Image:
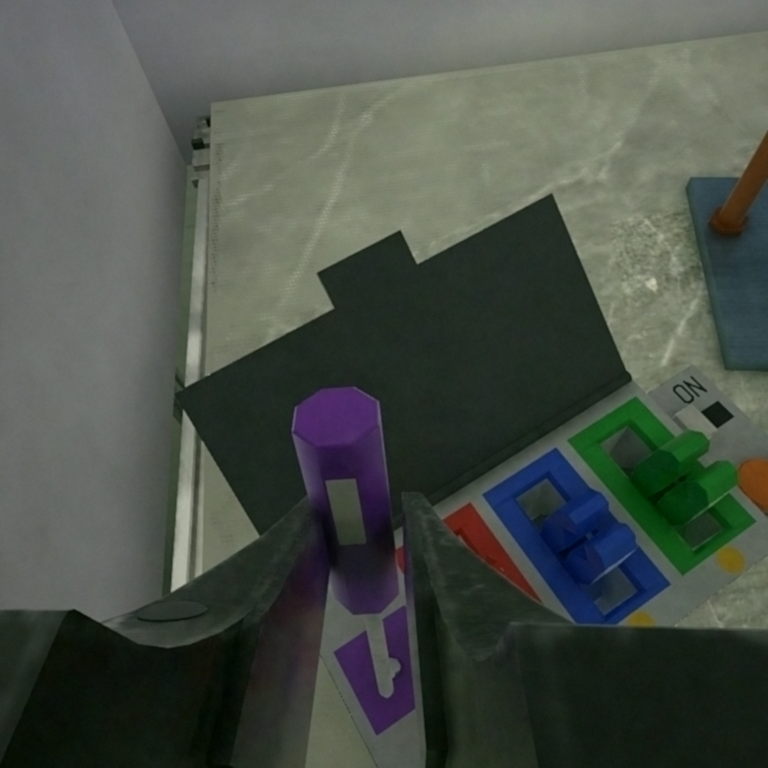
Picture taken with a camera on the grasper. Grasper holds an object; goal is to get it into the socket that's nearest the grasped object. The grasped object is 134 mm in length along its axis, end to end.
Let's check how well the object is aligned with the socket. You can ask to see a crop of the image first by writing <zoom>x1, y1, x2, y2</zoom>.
<zoom>310, 600, 460, 750</zoom>
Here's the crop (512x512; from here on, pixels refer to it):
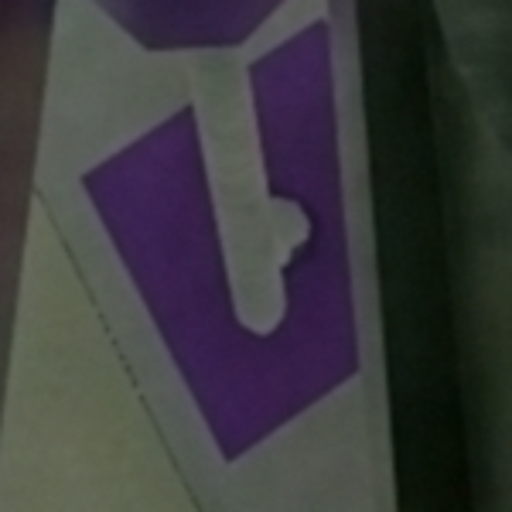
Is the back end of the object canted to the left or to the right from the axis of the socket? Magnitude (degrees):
1° left
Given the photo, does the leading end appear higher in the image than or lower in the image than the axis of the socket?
lower
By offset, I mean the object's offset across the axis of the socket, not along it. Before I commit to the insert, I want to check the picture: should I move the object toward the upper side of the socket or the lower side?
Move it toward the upper side in the picture.
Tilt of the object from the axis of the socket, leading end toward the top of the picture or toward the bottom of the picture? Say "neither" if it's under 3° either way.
down
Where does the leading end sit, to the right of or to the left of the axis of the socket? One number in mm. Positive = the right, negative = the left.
0
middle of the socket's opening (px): [277, 229]
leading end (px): [263, 320]
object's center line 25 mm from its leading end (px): [242, 209]
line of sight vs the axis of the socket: 5°
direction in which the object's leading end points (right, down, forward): [0.08, 0.75, 0.65]
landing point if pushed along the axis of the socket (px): [280, 327]
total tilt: 20°
